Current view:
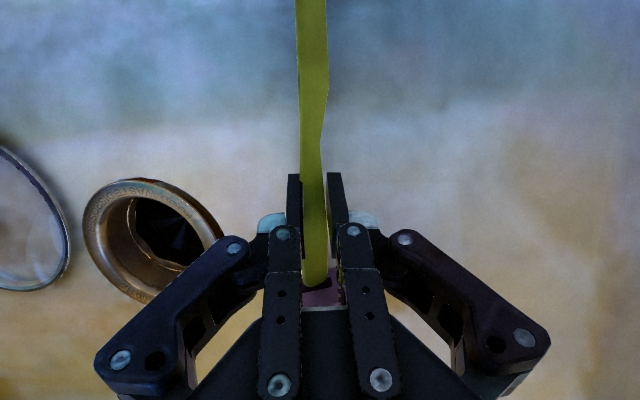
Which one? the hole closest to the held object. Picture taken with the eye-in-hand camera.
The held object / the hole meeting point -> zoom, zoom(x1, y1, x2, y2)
zoom(250, 190, 380, 320)
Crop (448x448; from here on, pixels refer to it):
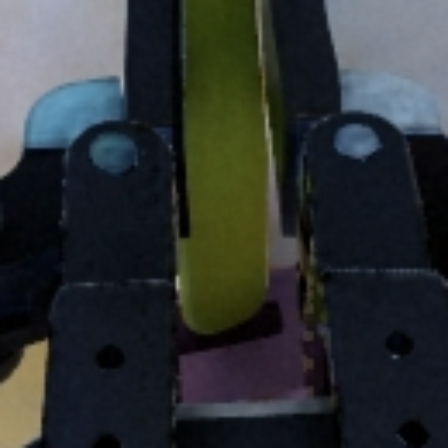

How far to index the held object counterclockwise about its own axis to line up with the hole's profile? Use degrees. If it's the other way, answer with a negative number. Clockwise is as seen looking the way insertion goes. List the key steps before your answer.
Across its leading end, its midline runs from (193, 337) to (256, 314)
Matched to the hole, that would run from (190, 329) to (260, 321)
So it's rolled about 20° counterclockwise
Answer: -20

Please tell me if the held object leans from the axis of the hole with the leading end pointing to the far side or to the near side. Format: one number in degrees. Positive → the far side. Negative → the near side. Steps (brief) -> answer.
If it were straight, the held object would be seen about 32° from end-on
It's seen about 51° from end-on
Its tail end leans 51 - 32 = 19° to the far side, so its leading end points to the near side
Answer: -19

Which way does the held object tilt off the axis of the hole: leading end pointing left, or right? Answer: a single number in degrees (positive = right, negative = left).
-8

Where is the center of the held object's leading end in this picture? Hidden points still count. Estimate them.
(225, 325)

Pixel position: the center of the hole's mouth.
(224, 328)

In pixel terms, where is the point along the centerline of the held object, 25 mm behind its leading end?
(221, 192)

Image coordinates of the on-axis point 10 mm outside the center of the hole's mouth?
(217, 293)

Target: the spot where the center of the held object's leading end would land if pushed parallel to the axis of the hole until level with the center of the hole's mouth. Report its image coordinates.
(226, 328)

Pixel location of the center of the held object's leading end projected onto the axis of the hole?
(224, 325)

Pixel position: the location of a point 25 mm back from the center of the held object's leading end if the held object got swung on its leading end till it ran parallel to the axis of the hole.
(206, 232)
